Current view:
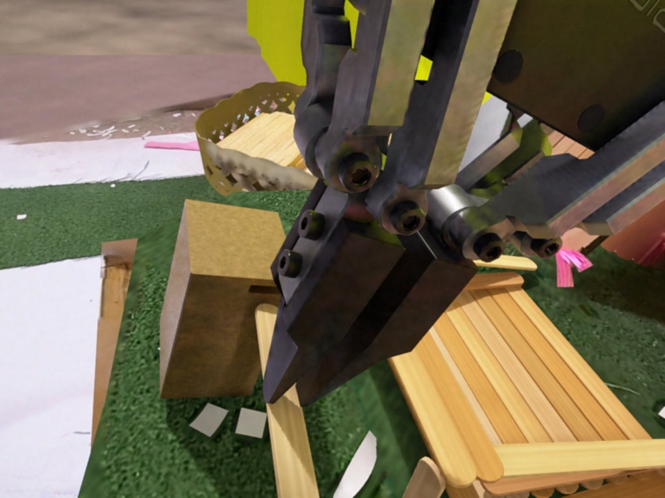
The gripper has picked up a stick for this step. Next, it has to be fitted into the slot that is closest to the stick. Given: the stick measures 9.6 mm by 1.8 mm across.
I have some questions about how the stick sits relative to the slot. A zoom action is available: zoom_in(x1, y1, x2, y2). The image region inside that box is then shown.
zoom_in(220, 270, 320, 370)
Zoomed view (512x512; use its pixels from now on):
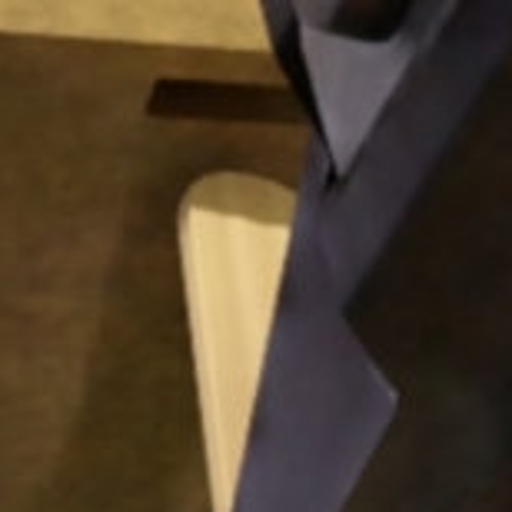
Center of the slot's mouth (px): [236, 102]
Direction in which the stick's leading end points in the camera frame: [-0.22, -0.61, 0.76]
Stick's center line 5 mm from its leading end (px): [255, 239]
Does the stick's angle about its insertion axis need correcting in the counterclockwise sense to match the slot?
Yes.
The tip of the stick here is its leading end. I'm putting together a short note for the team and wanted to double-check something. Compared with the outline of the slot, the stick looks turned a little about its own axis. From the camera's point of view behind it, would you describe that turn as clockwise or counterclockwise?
Clockwise
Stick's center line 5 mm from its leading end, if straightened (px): [260, 241]
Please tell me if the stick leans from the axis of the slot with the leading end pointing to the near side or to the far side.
Far side
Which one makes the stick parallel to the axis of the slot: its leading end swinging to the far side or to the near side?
Near side
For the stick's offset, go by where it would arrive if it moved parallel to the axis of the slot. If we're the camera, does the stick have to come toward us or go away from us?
toward us
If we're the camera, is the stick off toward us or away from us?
away from us
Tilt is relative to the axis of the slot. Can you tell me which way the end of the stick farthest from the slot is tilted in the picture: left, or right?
Left
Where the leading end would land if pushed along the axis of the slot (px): [241, 160]
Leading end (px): [246, 182]
